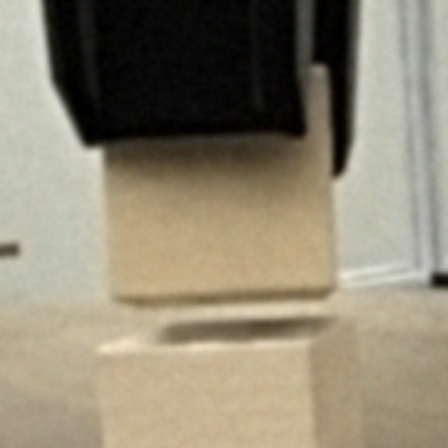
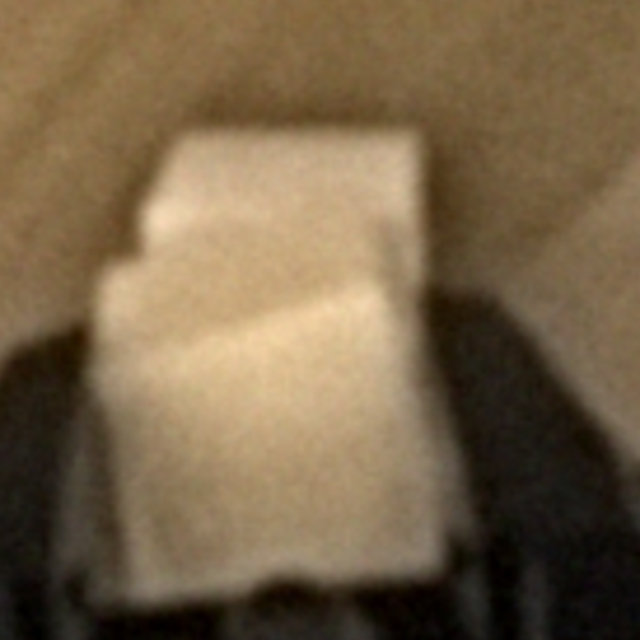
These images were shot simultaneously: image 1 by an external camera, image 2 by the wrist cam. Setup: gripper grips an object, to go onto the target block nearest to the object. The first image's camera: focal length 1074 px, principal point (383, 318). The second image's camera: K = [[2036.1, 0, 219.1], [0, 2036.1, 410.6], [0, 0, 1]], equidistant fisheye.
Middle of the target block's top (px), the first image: (234, 329)
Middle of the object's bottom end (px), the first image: (229, 301)
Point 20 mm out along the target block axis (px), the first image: (222, 181)
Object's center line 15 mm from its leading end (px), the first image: (224, 190)
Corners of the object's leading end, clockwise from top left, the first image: (107, 301), (338, 290), (328, 300), (138, 310)
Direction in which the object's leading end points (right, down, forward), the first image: [0.05, 1.00, -0.02]
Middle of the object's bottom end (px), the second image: (273, 347)
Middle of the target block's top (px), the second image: (279, 334)
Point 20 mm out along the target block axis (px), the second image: (259, 415)
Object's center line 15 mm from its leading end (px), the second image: (277, 405)
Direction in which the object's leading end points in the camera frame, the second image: [0.00, -0.42, 0.91]
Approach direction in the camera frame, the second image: [0.13, -0.43, 0.89]
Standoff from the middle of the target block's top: 4 mm
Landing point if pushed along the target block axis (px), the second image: (277, 332)
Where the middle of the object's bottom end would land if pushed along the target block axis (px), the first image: (232, 330)
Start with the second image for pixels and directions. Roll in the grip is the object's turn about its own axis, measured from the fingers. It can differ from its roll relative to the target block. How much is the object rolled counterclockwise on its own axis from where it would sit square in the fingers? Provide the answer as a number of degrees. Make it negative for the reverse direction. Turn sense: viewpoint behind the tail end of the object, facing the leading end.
12
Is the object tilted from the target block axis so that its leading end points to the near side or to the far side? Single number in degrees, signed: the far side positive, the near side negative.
3
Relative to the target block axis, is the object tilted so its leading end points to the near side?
No
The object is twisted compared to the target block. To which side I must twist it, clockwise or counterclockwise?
Clockwise
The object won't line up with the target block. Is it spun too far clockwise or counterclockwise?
It's spun 16° too far counterclockwise.
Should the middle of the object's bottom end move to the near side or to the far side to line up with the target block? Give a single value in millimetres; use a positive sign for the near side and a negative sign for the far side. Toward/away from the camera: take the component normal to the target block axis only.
0
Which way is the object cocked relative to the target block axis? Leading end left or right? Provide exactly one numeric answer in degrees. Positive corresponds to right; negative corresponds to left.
-7
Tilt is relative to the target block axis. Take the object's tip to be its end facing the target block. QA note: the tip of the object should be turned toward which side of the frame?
Right
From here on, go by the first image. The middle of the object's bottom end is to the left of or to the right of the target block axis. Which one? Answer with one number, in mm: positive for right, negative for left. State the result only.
0
